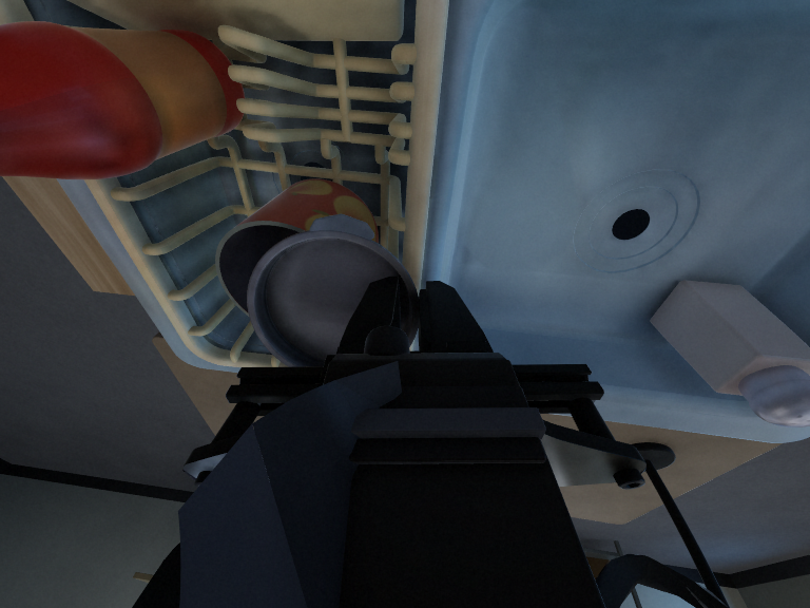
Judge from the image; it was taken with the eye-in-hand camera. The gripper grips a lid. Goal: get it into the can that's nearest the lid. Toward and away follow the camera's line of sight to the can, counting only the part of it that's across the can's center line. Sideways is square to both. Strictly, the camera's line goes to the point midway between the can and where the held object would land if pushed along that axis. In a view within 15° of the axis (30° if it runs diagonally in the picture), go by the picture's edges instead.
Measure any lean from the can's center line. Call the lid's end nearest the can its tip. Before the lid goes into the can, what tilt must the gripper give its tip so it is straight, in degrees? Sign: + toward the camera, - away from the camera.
+15°
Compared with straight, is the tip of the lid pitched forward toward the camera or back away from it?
The tip is pitched back away from the camera.
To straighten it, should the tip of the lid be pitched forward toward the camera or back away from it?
The tip should be pitched forward toward the camera.
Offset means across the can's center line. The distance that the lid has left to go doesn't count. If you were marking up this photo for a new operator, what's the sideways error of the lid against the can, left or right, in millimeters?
Right, 21.4 mm
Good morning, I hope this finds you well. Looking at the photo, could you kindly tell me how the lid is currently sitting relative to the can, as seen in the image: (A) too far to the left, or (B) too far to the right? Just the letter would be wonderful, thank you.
B
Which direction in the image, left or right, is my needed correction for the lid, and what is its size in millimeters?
Left, 21.4 mm
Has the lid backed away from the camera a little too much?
No
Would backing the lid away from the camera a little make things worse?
No
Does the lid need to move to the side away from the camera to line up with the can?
Yes
